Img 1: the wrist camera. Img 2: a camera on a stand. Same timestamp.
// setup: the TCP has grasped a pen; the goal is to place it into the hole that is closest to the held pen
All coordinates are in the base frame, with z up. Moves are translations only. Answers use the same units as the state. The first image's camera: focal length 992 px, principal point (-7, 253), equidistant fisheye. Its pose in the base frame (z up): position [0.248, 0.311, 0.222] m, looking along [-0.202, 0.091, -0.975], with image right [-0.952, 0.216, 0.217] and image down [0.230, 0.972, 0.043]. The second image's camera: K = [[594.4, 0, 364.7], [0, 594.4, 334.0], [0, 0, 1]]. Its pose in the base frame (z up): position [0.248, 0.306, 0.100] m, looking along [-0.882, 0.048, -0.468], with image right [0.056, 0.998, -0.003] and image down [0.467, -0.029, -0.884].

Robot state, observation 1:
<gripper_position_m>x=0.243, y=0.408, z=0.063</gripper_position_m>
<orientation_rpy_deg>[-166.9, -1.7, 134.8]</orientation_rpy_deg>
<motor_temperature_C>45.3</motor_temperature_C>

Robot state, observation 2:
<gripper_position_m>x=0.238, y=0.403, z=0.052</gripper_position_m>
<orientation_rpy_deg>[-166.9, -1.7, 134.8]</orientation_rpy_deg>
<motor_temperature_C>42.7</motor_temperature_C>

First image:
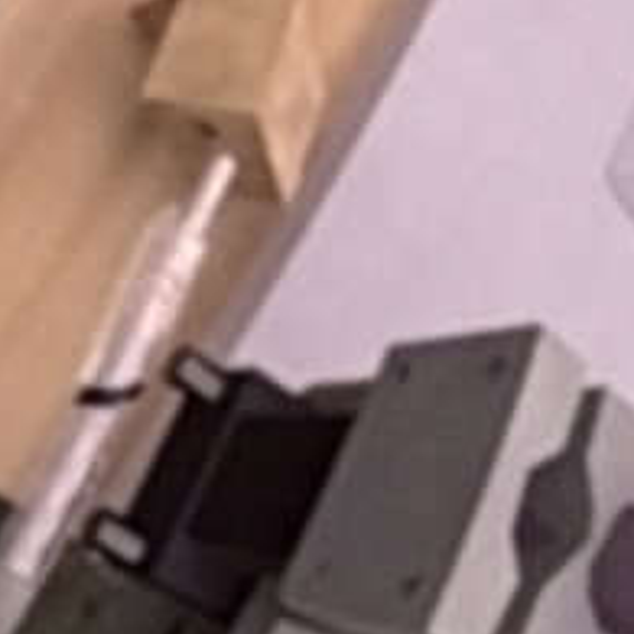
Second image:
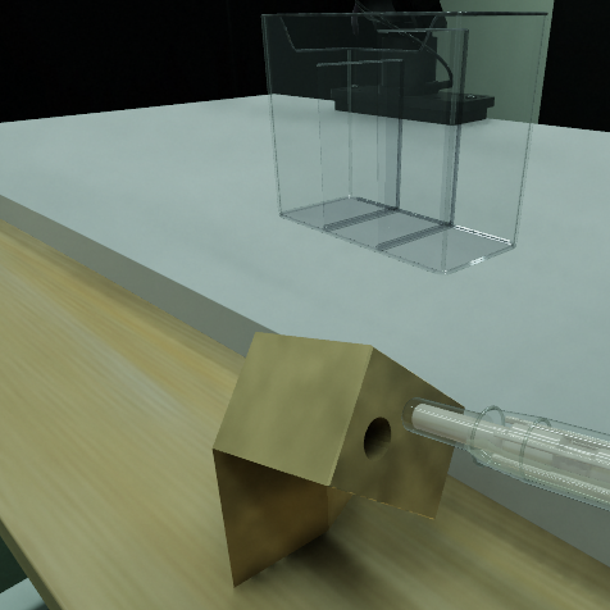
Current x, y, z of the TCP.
x=0.238, y=0.403, z=0.052
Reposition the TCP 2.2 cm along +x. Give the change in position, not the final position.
x=0.022, y=0.000, z=0.000
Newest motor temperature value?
42.7 C
